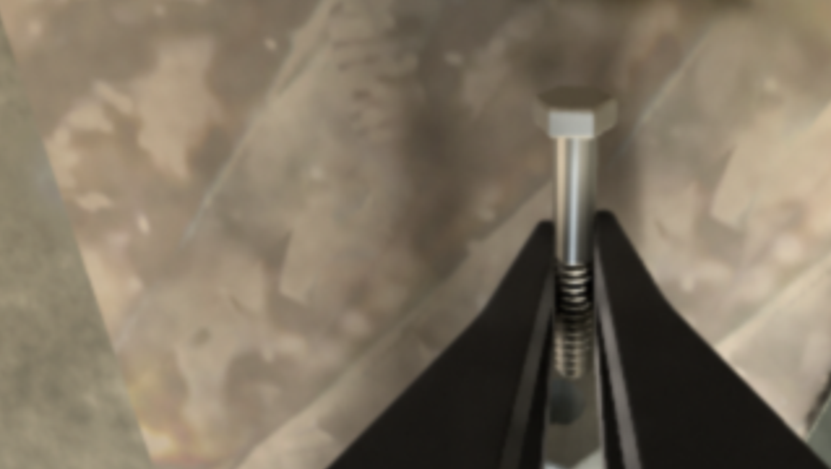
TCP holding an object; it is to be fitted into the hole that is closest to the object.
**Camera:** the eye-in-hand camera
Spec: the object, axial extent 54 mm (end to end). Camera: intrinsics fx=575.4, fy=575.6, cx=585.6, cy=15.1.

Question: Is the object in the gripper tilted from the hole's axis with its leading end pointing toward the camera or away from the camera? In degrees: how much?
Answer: Away, 1°
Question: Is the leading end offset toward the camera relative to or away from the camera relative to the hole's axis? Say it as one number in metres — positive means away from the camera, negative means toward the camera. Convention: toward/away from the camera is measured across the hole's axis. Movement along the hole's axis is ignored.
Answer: 0.0004
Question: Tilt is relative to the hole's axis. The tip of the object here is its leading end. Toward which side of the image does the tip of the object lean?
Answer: Right
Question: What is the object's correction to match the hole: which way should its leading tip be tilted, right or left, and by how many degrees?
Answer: Left, 5 degrees
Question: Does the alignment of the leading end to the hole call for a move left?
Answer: Yes
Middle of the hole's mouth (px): (558, 401)
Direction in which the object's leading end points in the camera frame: [0.00, 0.98, 0.19]
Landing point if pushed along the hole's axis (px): (570, 401)
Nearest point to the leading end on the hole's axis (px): (562, 364)
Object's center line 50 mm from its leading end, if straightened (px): (600, 119)
